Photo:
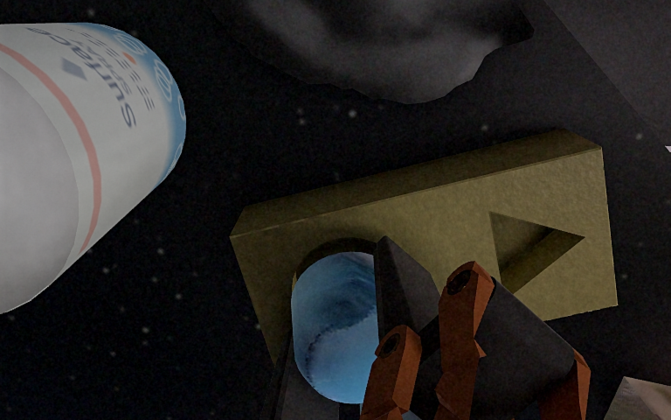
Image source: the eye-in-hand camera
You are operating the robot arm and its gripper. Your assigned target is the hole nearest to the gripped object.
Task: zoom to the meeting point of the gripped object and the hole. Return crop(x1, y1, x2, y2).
crop(230, 170, 450, 390)
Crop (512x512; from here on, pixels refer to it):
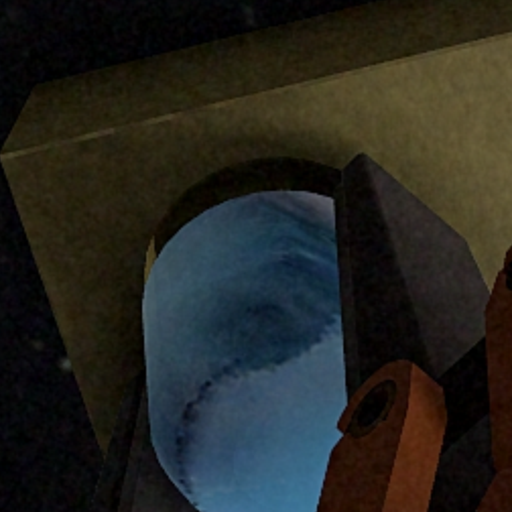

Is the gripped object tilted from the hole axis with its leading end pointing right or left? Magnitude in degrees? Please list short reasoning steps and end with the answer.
Leading end at (274,304)
30 mm back along its center line: (303,443)
If it were straight, that would be at (277,421)
The difference has a component of 25.4 px right
At about 8.0 px/mm, that's 25.4 / 8.0 = 3.2 mm
Its rear end leans asin(3.2 / 30) = 6° that way, so its leading end points left
Answer: Left, 6 degrees

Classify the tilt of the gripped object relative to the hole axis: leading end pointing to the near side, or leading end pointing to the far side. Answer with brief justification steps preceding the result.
Leading end at (274,304)
30 mm back along its center line: (303,443)
If it were straight, that would be at (277,421)
The difference has a component of 24.8 px to the far side
At about 6.86 px/mm, that's 24.8 / 6.86 = 3.6 mm
Its rear end leans asin(3.6 / 30) = 7° that way, so its leading end points to the near side
Answer: Near side
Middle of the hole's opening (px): (278,280)
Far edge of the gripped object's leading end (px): (276,408)
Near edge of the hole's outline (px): (274,156)
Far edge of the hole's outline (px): (281,396)
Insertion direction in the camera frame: [0.01, -0.33, 0.94]
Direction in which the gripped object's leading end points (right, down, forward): [-0.10, -0.44, 0.89]
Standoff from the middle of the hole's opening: 7.6 mm
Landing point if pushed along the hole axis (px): (274,280)
